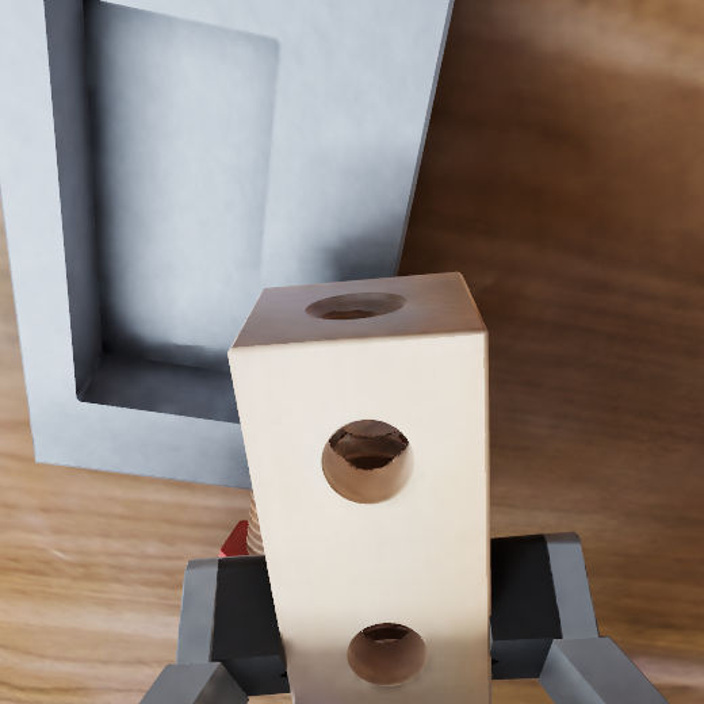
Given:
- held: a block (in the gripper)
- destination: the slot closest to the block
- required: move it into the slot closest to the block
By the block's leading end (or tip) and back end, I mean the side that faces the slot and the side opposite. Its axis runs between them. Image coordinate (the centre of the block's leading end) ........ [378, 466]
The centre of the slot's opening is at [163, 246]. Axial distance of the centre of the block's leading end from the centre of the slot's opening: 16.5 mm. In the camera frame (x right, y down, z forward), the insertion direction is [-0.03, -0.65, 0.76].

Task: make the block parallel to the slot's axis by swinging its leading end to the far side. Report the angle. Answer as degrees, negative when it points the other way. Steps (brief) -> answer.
If it were straight, the block would be seen about 36° from end-on
It's seen about 26° from end-on
Its back end leans 36 - 26 = 10° to the near side, so its leading end points to the far side
Final answer: -10
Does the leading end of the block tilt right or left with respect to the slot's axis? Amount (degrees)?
right, 4°
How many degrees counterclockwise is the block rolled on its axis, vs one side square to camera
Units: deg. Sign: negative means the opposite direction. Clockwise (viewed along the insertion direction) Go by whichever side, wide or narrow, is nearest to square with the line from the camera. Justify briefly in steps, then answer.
Across its leading end, its midline runs from [290, 473] to [467, 459]
Square to the camera, that would run from [289, 466] to [467, 465]
So it's rolled about 4° counterclockwise
Final answer: +4
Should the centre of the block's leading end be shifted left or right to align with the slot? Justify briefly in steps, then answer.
Leading end at [378, 466], slot at [163, 246]
Gap along the axis ≈ 16.5 mm
Pushed straight in, it lands at [375, 412]
Its miss has a component of 235.1 px right
Scale that way ≈ 6.0 px/mm
Offset = 235.1 / 6.0 = 39.2 mm
Final answer: left
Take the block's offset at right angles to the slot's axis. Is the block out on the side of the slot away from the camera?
Yes
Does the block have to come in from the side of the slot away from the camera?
Yes
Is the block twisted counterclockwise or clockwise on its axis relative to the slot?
counterclockwise
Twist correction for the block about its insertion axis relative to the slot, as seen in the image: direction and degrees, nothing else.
clockwise 15°
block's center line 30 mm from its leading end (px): [378, 566]
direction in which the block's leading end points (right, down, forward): [0.00, -0.50, 0.87]
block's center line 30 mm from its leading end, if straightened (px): [383, 597]
